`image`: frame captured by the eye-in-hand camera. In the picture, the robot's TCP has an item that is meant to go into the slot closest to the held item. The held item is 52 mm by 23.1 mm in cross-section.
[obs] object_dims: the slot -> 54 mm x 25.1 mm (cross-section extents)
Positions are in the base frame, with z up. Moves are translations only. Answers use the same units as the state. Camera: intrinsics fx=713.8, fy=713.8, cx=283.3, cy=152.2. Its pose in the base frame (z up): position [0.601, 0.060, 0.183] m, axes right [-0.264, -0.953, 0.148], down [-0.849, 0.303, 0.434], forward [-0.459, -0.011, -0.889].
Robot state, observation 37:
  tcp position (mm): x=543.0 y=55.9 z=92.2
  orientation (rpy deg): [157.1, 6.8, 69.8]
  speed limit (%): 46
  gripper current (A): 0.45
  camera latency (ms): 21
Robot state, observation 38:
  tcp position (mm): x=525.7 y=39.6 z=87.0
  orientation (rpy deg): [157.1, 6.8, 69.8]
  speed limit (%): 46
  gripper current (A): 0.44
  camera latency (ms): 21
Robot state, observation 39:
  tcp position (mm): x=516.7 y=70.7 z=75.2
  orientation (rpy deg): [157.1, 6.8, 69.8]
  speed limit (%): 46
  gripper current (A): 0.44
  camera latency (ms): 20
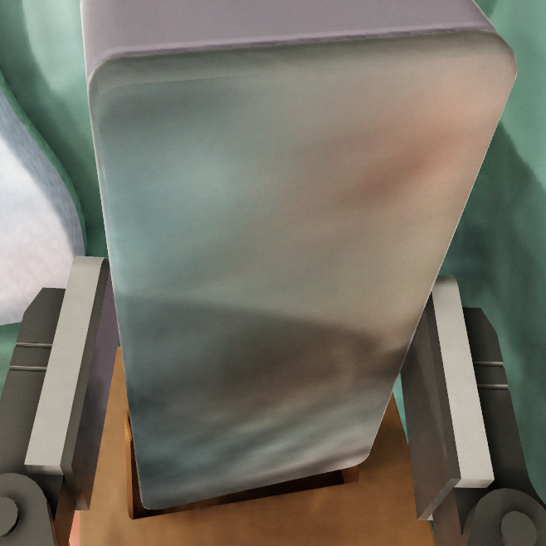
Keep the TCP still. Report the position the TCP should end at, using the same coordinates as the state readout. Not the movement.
x=516.7 y=70.7 z=75.2
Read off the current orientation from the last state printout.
[157.1, 6.8, 69.8]
